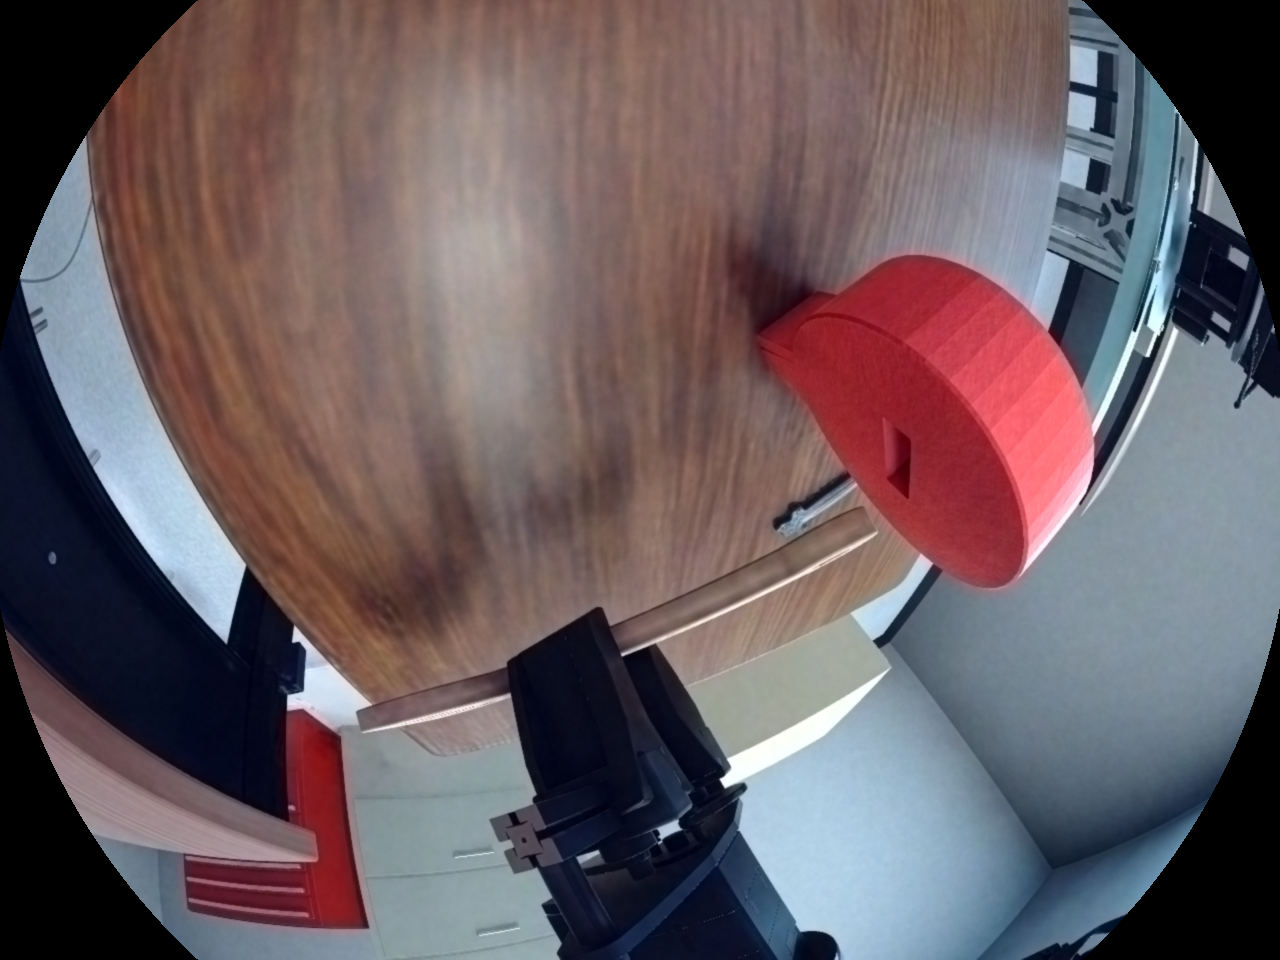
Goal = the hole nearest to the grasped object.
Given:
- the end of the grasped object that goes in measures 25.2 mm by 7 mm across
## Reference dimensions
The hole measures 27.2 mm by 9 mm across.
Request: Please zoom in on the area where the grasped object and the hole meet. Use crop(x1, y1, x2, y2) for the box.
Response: crop(560, 340, 1050, 830)
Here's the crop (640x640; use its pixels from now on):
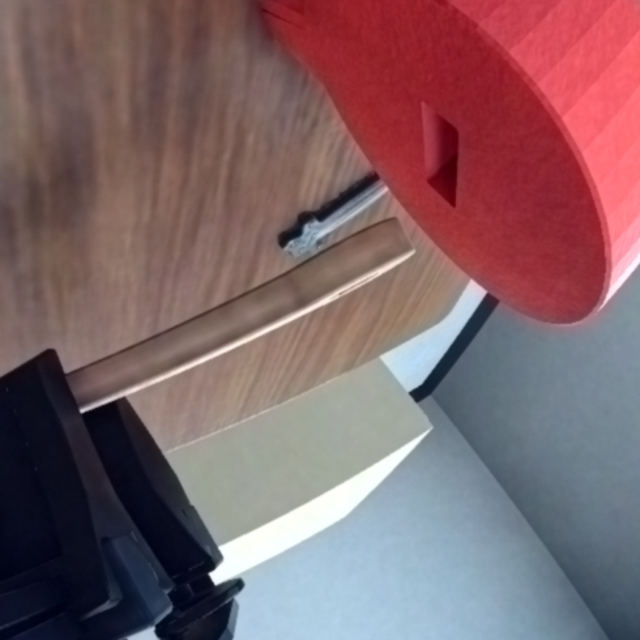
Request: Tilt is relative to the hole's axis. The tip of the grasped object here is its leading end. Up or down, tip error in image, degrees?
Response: Down 11°
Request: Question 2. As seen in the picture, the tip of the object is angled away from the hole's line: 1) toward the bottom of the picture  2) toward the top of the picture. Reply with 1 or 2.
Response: 1
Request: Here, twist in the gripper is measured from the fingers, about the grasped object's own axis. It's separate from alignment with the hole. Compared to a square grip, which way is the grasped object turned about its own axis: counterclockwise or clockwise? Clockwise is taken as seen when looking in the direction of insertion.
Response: Clockwise
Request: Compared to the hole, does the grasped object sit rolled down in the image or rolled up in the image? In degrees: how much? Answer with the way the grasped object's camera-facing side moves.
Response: Down, 19°
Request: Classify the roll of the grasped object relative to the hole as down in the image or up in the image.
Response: Down
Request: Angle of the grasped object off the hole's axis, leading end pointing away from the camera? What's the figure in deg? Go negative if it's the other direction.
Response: -1
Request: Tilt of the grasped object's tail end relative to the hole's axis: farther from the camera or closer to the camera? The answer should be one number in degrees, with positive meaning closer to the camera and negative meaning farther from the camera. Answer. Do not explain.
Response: -1
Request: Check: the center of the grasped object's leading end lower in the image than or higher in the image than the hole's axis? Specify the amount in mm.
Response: Lower, 6 mm
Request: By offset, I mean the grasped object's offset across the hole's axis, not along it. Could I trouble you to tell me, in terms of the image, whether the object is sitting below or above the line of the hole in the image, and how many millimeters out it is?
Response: Below, 6 mm
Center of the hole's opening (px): (440, 159)
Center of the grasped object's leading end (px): (405, 236)
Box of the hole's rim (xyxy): [421, 100, 458, 209]
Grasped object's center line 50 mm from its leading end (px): (158, 359)
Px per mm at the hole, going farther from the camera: 2.0
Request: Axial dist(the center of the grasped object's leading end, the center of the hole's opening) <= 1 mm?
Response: No
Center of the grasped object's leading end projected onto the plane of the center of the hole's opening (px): (461, 186)
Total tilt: 11°
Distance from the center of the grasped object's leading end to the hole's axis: 6 mm
